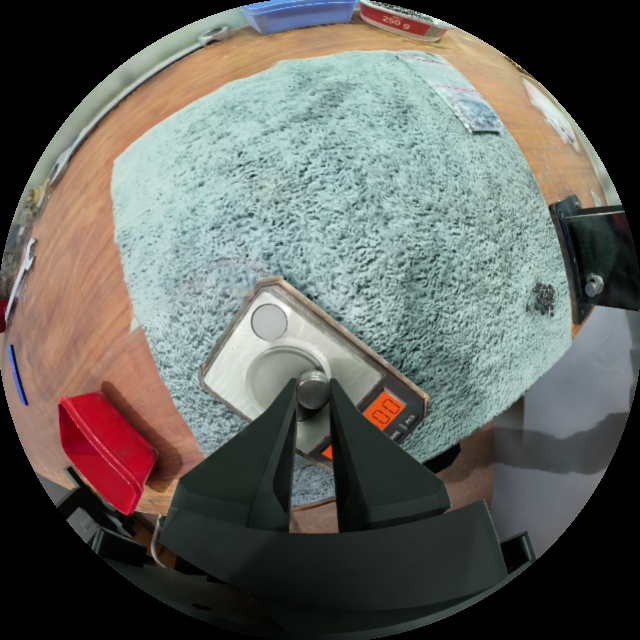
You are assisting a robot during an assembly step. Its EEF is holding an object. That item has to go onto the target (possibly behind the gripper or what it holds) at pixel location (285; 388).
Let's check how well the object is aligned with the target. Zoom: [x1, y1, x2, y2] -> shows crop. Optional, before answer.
[180, 260, 410, 490]
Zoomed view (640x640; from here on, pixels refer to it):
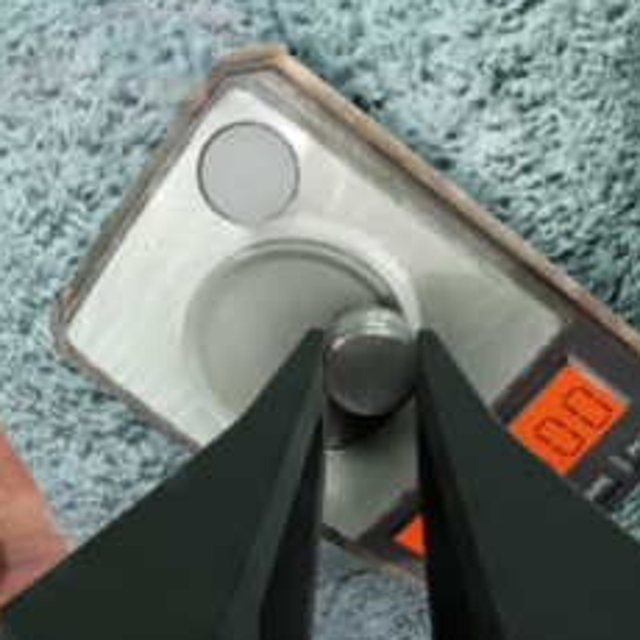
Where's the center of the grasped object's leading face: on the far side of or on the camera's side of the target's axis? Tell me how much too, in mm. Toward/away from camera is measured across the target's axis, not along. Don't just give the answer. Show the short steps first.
Leading end at (371, 347), target at (294, 356)
Gap along the axis ≈ 3.6 mm
Pushed straight on, it lands at (372, 339)
Its miss has a component of 30.7 px towards the camera
Scale that way ≈ 4.72 px/mm
Offset = 30.7 / 4.72 = 6.5 mm
Final answer: Camera's side, 6.5 mm
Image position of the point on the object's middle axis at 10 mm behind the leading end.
(370, 373)
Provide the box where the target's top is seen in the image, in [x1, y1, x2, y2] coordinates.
[181, 242, 412, 454]
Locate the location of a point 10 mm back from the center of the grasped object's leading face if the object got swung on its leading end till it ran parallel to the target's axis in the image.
(371, 370)
